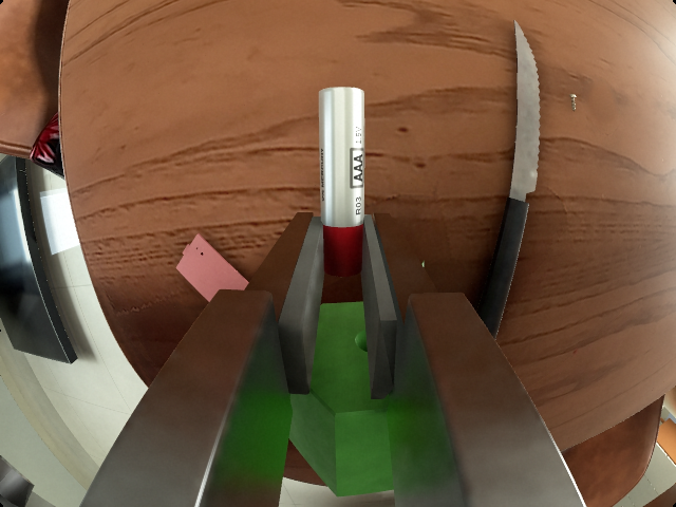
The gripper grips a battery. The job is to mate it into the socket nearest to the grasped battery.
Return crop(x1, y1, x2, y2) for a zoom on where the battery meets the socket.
crop(240, 70, 570, 400)
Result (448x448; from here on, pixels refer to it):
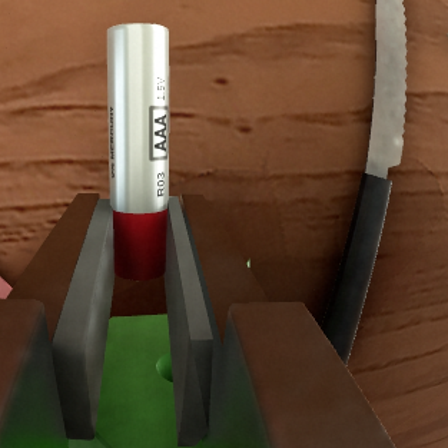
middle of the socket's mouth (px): [191, 366]
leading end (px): [139, 275]
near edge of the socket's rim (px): [192, 386]
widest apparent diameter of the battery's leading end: 54 px
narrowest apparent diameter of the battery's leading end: 22 px
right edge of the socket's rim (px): [225, 366]
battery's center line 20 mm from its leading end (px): [138, 169]
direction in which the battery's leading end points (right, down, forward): [0.01, 0.94, 0.35]
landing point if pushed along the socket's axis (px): [139, 348]

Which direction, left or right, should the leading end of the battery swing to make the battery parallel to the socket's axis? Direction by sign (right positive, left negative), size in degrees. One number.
0

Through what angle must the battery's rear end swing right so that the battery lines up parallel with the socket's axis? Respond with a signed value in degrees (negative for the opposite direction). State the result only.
0

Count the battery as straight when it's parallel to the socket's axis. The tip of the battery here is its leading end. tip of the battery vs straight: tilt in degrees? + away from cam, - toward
+5°

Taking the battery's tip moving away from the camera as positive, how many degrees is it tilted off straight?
5°

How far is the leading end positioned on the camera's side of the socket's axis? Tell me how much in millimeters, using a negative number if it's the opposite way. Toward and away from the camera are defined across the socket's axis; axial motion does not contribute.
-6

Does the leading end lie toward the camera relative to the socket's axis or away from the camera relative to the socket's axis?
away
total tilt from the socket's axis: 5°
